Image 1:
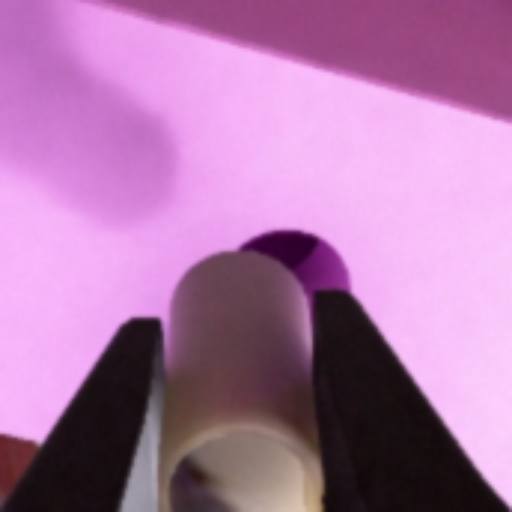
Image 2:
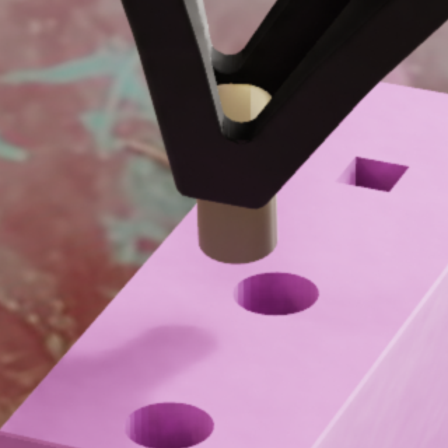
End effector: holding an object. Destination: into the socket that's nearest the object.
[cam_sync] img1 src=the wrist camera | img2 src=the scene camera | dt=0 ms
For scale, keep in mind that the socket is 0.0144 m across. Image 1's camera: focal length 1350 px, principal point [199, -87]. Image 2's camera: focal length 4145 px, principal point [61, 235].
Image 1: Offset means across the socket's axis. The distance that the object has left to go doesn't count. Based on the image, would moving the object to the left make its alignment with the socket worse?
Yes
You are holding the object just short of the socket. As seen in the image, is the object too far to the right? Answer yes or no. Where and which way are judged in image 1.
No
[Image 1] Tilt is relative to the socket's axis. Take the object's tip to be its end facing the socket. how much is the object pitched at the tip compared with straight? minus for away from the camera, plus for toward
-2°
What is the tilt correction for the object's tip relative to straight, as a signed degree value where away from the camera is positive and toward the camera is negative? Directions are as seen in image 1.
-2°
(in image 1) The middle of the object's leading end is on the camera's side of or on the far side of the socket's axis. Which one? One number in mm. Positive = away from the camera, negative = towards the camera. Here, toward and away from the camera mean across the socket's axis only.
-7.1
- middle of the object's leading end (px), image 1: [238, 313]
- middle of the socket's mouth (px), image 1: [283, 293]
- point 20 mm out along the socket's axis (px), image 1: [315, 404]
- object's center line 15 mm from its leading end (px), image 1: [239, 406]
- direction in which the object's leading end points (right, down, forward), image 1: [0.02, -0.23, 0.97]
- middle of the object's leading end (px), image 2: [238, 241]
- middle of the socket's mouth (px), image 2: [275, 293]
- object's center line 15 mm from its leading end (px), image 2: [235, 166]
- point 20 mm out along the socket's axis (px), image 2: [275, 189]
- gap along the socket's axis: 13.4 mm
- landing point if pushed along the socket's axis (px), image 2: [238, 311]
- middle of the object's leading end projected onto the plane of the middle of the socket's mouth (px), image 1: [223, 245]
